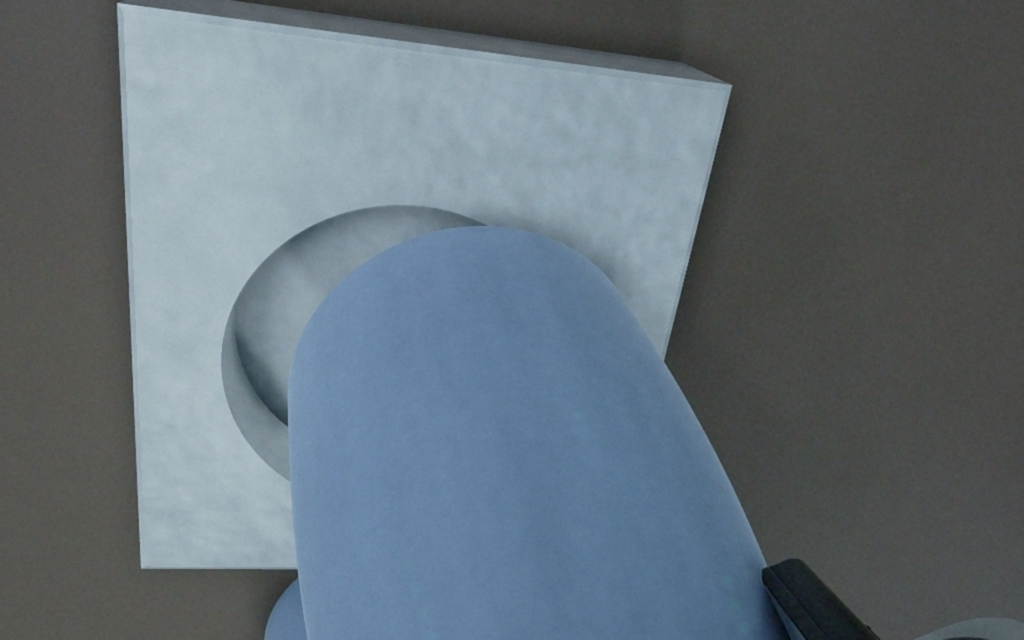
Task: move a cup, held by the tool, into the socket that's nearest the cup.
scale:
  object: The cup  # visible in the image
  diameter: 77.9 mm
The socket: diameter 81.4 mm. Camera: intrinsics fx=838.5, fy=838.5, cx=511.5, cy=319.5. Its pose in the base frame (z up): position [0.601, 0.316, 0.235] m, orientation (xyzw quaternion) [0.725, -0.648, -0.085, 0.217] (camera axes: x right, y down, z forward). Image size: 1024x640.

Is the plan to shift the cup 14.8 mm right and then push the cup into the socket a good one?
No. That move goes the wrong way. Swing the cup's tail end 3° left and 2° to the near side, pivoting on its leading end. Shift the cup 14.8 mm left. Then guide it straight in.
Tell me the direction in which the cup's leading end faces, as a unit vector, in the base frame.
[0.03, 0.06, -1.00]
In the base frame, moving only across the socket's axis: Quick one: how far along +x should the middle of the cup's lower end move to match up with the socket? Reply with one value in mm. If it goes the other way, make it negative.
-4.7
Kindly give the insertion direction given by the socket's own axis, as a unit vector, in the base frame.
[0.00, 0.00, -1.00]
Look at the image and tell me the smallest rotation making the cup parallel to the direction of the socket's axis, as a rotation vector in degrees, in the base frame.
[-3, 2, 0]
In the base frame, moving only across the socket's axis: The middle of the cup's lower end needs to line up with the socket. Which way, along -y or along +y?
+y
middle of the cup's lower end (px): (470, 390)
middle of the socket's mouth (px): (401, 370)
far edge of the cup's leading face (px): (488, 524)
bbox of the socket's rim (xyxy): [221, 206, 569, 510]
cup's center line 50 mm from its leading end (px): (520, 547)
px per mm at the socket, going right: 4.3
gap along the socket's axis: 16.3 mm
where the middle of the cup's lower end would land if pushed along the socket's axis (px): (462, 356)
